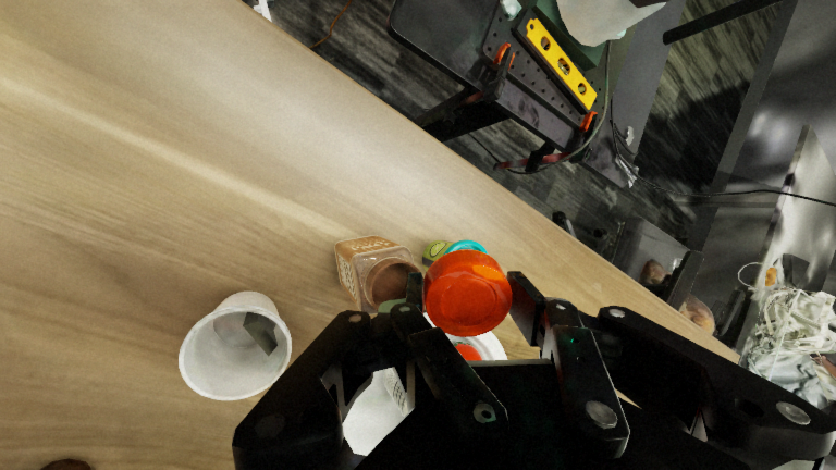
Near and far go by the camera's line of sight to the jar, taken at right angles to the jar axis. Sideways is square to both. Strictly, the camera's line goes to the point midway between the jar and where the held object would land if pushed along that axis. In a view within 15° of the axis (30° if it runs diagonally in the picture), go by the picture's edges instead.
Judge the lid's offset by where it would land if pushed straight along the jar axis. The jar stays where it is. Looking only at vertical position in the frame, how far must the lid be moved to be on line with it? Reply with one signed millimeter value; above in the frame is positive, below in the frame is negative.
-20.9 mm
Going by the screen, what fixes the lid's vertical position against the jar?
Bring it lower
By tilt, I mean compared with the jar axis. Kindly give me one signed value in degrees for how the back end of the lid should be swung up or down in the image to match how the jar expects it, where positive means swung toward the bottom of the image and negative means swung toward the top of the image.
-25.0°
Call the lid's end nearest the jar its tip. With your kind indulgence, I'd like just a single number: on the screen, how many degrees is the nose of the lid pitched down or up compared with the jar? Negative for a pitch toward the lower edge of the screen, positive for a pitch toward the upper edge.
+25.0°
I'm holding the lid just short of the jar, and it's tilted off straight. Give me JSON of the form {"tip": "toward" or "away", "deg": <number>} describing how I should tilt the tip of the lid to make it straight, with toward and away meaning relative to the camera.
{"tip": "toward", "deg": 9.7}
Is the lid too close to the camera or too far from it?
Too far
